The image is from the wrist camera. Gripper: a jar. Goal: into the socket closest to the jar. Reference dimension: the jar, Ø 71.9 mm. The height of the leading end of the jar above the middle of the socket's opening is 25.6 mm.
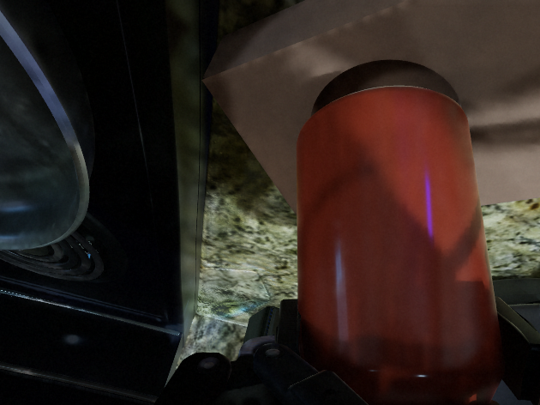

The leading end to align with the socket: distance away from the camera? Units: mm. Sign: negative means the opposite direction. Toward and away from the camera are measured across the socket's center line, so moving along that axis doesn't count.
+17.6

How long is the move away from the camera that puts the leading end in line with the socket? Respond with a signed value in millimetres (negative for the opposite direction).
+17.6

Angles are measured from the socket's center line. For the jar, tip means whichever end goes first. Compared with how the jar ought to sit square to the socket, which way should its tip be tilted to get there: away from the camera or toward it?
Away from the camera

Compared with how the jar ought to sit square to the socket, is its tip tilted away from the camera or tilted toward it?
Toward it

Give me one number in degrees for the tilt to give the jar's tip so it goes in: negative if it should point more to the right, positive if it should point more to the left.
-8°

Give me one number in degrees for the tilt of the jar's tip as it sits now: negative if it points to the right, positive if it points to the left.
+8°

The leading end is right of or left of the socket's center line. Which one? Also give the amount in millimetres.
1.9 mm left

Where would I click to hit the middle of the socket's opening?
(382, 129)

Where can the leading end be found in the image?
(377, 135)

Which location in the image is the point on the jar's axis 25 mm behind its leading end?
(381, 188)

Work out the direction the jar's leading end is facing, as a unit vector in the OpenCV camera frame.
[0.00, -0.96, 0.28]

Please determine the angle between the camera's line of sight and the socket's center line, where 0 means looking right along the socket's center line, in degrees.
40

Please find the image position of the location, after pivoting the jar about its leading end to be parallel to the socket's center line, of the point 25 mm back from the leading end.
(374, 177)

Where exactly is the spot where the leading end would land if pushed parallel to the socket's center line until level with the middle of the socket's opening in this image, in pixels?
(381, 99)
